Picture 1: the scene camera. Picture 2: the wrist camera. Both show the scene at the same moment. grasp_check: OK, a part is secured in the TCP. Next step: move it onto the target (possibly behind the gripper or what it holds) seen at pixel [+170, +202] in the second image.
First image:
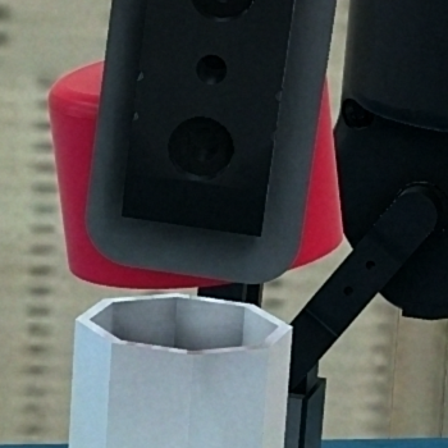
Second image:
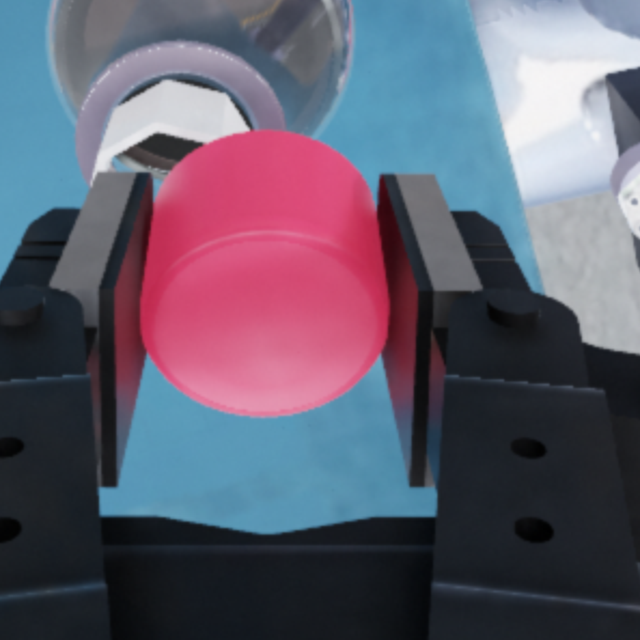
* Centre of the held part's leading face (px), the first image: (206, 249)
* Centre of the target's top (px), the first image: (184, 323)
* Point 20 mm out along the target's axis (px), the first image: (194, 153)
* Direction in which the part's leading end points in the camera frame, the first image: [0.11, 0.96, 0.25]
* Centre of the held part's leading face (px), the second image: (264, 226)
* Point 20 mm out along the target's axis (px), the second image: (157, 270)
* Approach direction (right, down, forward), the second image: [-0.01, -0.29, 0.96]
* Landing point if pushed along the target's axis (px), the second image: (265, 186)
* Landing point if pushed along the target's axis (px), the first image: (198, 358)
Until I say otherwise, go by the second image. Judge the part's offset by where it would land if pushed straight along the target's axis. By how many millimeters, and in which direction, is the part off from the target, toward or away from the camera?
4.0 mm toward the camera
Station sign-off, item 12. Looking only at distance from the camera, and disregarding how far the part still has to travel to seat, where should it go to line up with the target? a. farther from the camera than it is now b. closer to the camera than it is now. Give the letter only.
a
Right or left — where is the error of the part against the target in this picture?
Right
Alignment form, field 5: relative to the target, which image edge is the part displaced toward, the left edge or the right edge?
Right edge
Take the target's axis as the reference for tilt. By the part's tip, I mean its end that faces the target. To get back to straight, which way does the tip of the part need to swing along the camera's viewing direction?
Away from the camera
